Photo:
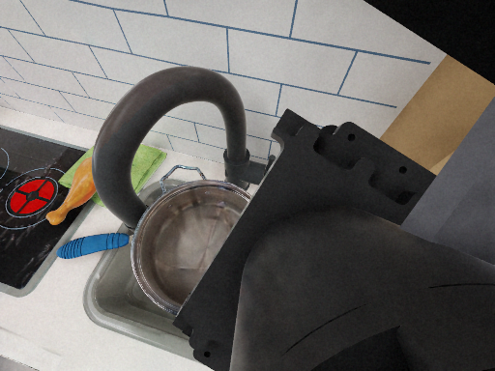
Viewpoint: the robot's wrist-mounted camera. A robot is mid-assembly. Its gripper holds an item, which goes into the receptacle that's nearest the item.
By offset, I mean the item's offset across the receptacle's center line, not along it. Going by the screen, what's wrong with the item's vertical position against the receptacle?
It's low
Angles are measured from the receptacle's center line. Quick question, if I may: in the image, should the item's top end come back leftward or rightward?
It should come back 4° leftward.
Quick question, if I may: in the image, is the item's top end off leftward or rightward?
It is off 4° rightward.
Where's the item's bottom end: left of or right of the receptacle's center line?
right
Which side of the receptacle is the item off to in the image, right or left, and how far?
Right, 8.2 mm
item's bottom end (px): [207, 248]
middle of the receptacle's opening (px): [209, 259]
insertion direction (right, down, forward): [-0.03, 0.50, 0.86]
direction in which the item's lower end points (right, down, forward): [-0.11, 0.52, 0.85]
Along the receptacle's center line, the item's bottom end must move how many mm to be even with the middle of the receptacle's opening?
Hard to tell from nearly end-on: about 68 to 96 mm. A look from the side would settle it.
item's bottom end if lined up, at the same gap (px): [198, 241]
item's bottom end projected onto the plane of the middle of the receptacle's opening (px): [215, 265]
